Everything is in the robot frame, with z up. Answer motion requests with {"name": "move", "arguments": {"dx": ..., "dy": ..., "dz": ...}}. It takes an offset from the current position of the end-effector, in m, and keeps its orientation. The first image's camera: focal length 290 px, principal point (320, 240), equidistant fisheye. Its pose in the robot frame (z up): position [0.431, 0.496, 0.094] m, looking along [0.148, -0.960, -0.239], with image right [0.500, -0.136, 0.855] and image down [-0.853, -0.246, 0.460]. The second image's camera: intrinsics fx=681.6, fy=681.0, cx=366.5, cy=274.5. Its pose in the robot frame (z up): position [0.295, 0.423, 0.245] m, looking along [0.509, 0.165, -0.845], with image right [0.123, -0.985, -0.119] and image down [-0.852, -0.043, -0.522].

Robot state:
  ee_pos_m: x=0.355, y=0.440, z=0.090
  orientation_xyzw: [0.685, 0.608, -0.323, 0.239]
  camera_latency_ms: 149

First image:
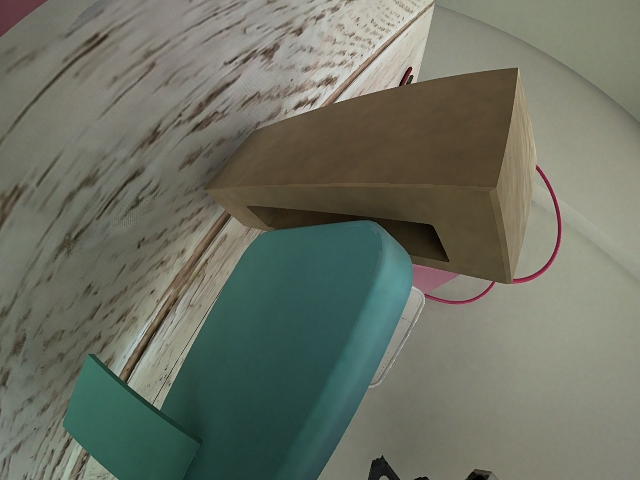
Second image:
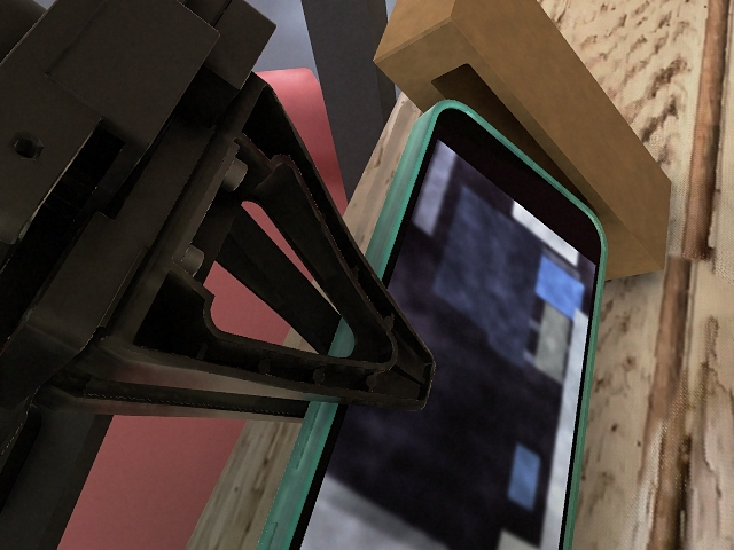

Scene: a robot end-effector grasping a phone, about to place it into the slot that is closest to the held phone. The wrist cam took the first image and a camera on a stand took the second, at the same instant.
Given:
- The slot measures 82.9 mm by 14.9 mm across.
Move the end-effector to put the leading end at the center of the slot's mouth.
{"name": "move", "arguments": {"dx": 0.004, "dy": -0.001, "dz": 0.000}}

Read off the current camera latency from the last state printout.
149 ms
